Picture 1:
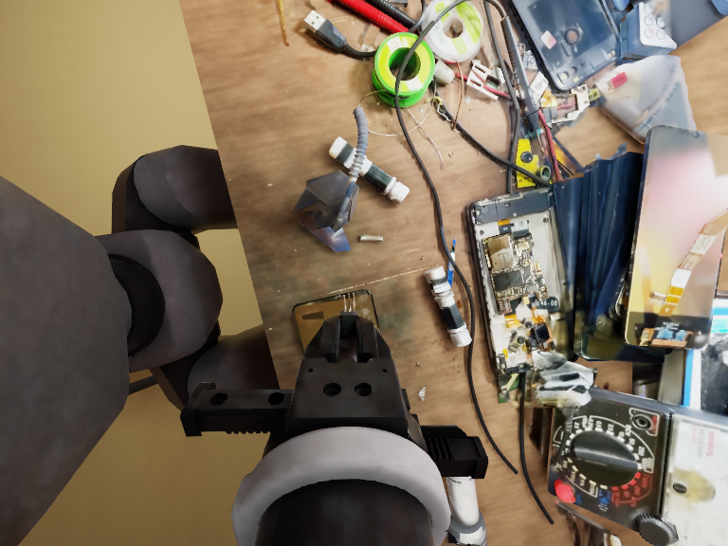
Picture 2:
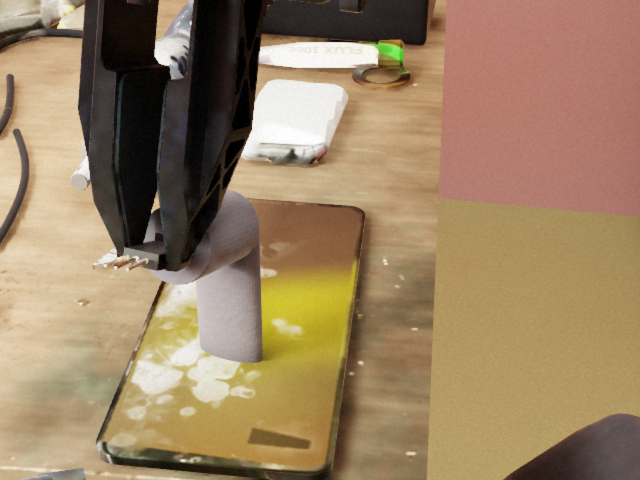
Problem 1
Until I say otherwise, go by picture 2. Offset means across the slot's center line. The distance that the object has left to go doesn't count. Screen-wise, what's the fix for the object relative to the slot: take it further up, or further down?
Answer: Take it further up on the screen.

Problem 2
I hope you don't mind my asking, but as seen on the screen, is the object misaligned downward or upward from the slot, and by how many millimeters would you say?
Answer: Downward, 1.4 mm

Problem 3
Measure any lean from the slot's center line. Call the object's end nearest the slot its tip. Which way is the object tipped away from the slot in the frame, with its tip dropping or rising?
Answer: dropping

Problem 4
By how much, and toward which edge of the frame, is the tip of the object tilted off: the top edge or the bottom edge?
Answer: 4° toward the bottom edge

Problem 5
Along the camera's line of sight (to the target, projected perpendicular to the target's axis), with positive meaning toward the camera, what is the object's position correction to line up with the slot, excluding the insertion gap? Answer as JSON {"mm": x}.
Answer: {"mm": 0.7}

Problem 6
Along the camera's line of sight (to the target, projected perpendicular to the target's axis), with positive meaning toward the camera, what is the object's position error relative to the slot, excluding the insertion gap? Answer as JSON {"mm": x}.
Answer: {"mm": -0.7}

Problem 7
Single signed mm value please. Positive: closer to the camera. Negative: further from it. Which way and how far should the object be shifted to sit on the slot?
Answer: 0.7
